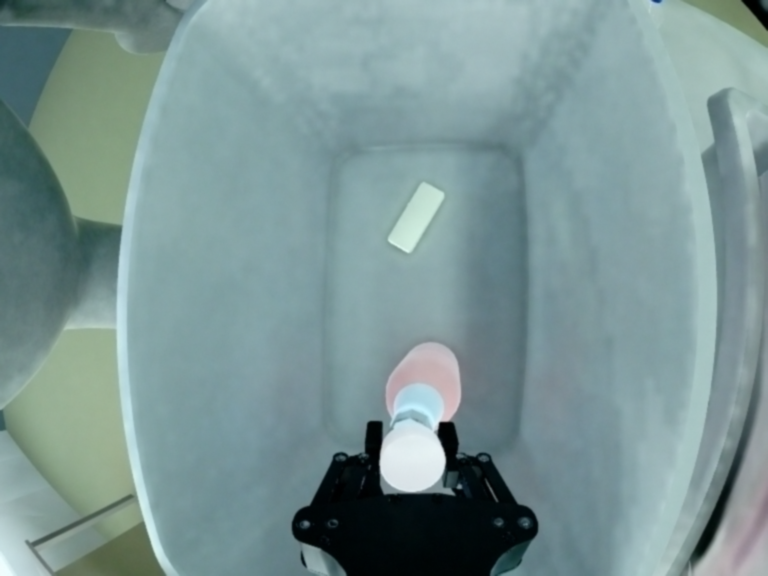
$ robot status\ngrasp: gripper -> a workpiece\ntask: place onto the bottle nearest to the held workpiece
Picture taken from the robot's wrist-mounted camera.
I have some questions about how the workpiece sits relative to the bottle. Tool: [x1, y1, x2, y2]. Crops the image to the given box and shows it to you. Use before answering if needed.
[350, 390, 450, 490]
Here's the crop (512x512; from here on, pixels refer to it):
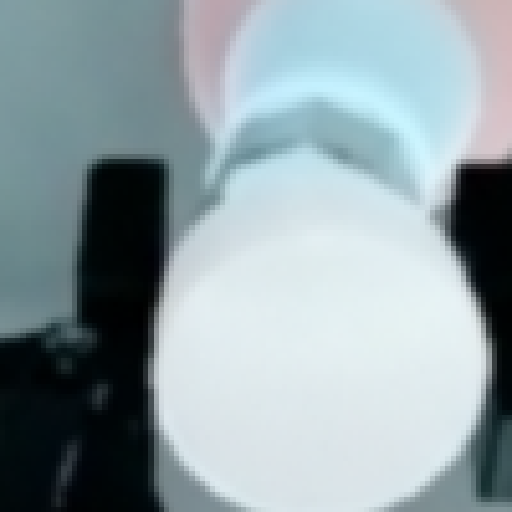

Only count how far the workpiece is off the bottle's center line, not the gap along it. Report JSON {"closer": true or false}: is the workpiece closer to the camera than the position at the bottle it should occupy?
{"closer": true}

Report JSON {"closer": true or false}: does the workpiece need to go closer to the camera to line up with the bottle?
{"closer": false}

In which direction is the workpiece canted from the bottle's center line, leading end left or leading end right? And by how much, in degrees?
left, 8 degrees

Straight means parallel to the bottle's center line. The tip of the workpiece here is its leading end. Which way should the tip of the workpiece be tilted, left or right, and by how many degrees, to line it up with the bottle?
Right, 8 degrees

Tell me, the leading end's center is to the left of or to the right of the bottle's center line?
right

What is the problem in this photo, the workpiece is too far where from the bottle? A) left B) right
B
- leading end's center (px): (312, 316)
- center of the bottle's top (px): (301, 238)
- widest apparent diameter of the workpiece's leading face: 312 px
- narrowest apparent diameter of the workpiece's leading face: 278 px
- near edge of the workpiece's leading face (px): (355, 176)
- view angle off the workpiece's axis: 21 degrees
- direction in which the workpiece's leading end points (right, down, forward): [0.02, 0.11, 0.99]
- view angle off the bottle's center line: 23 degrees
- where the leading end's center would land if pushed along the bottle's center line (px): (337, 234)
